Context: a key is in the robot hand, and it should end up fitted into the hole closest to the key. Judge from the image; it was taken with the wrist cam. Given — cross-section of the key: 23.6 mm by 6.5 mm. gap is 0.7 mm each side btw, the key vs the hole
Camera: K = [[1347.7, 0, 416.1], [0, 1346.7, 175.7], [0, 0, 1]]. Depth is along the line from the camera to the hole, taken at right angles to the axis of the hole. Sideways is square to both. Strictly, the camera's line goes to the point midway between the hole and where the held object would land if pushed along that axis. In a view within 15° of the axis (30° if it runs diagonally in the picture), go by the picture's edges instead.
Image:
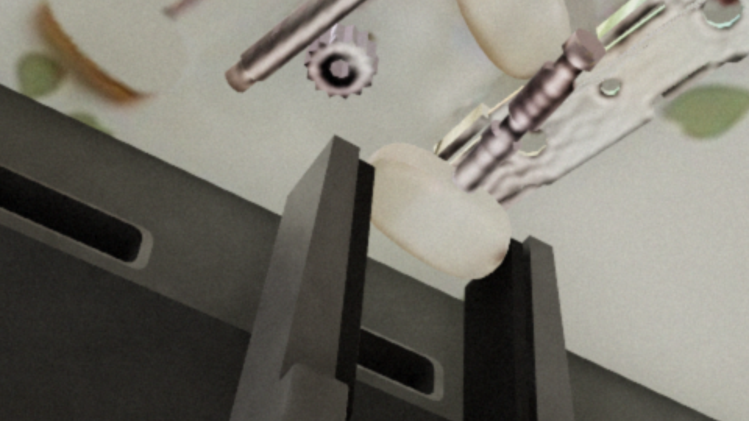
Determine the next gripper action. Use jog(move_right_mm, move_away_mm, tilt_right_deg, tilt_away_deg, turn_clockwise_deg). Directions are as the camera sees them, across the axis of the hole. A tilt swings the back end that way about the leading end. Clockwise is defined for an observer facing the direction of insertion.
jog(5.2, 2.7, -3, 0, -12)
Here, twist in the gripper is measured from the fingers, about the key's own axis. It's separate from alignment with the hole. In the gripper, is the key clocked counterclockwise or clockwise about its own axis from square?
Clockwise
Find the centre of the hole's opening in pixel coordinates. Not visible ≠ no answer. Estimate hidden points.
(365, 348)
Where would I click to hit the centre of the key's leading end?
(407, 241)
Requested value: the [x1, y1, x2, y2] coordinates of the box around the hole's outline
[291, 299, 434, 398]
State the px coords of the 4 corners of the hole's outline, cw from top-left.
(296, 299), (434, 361), (434, 398), (291, 335)
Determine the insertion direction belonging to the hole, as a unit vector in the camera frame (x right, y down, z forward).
[-0.52, 0.67, 0.53]
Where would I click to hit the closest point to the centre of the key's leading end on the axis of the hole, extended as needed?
(441, 256)
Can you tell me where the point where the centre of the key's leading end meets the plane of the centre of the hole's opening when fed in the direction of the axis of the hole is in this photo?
(332, 336)
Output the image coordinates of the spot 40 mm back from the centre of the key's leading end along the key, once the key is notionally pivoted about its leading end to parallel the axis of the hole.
(568, 39)
